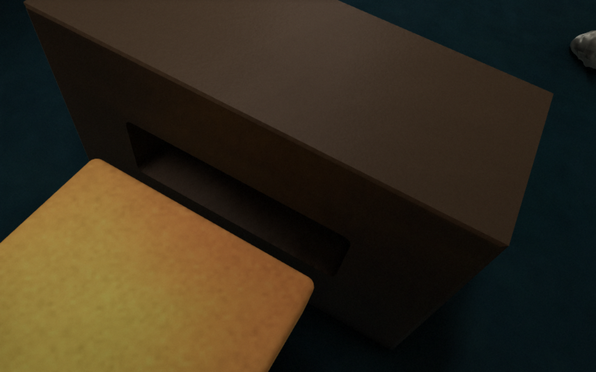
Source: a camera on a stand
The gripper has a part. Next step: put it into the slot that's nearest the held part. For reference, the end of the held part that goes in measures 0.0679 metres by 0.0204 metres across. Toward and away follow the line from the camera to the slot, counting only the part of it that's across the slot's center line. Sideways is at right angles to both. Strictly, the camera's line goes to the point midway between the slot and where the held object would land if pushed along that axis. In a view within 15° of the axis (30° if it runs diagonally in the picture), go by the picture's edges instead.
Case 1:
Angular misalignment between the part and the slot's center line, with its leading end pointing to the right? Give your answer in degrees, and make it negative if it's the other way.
0
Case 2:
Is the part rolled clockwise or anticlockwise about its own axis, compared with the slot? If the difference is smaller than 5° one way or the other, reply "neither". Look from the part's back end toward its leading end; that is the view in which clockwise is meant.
neither
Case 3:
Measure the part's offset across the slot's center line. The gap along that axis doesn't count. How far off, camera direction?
2.1 mm too close to the camera.
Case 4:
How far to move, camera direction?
2.1 mm away from the camera.
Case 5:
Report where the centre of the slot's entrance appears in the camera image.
[232, 201]
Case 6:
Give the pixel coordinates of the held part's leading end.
[202, 231]
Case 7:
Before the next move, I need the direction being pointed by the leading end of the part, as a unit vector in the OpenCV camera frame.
[0.47, -0.70, 0.54]
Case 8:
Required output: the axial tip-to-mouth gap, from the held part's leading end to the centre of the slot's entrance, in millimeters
13.6
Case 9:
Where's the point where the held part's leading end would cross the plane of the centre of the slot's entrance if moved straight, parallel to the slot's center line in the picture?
[230, 196]
